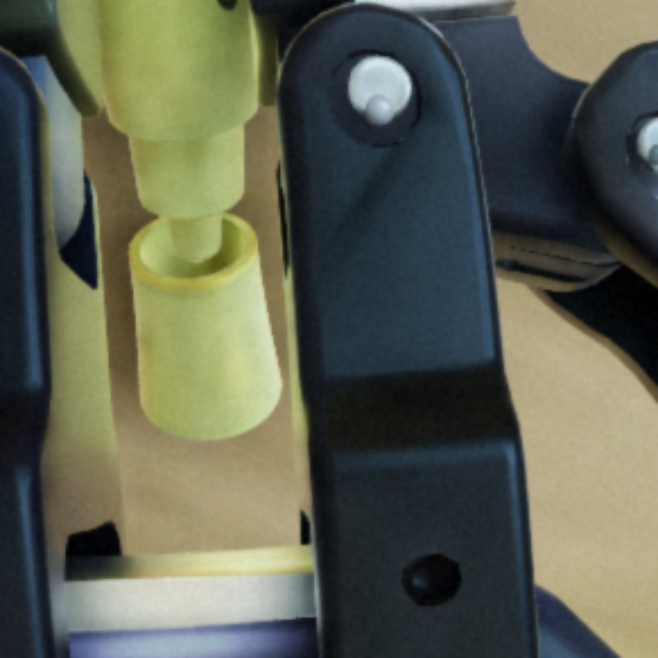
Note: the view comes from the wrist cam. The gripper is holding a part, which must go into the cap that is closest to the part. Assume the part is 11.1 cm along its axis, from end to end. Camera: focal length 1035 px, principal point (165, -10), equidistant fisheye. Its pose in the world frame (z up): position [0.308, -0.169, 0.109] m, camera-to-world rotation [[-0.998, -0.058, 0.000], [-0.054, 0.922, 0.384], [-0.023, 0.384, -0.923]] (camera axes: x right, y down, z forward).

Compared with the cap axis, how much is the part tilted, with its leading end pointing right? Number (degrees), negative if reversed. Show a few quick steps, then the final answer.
Leading end at (198, 263)
20 mm back along its center line: (183, 101)
If it were straight, that would be at (179, 107)
The difference has a component of 4.7 px right
At about 9.78 px/mm, that's 4.7 / 9.78 = 0.5 mm
Its tail end leans asin(0.5 / 20) = 1° that way, so its leading end points left
=> -1
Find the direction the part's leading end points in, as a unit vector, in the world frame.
[-0.15, 0.99, 0.07]
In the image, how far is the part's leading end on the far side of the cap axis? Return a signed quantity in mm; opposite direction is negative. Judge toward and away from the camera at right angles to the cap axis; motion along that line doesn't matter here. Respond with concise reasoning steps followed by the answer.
Leading end at (198, 263), cap at (192, 245)
Gap along the axis ≈ 2.6 mm
Pushed straight in, it lands at (200, 280)
Its miss has a component of 36.1 px closer to the camera
Scale that way ≈ 5.22 px/mm
Offset = 36.1 / 5.22 = 6.9 mm
=> -6.9
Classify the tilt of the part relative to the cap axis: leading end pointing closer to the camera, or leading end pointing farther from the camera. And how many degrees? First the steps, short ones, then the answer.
If it were straight, the part would be seen about 52° from end-on
It's seen about 57° from end-on
Its tail end leans 57 - 52 = 5° farther from the camera, so its leading end points closer to the camera
=> Closer, 5 degrees
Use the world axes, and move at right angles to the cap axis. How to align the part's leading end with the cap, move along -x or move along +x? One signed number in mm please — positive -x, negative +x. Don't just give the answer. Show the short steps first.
Move right ≈ -0.4 mm, along [-0.98, -0.17, -0.07]
Move farther from the camera ≈ 6.9 mm, along [0.07, 0.01, -1.00]
x: -0.4 × -0.98 + 6.9 × 0.07 = 0.9 mm
=> -0.9
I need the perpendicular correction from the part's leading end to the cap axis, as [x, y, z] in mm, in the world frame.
[0.9, 0.1, -6.9]
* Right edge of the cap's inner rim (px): (244, 238)
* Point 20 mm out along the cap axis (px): (173, 98)
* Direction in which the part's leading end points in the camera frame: [0.09, 0.95, 0.31]
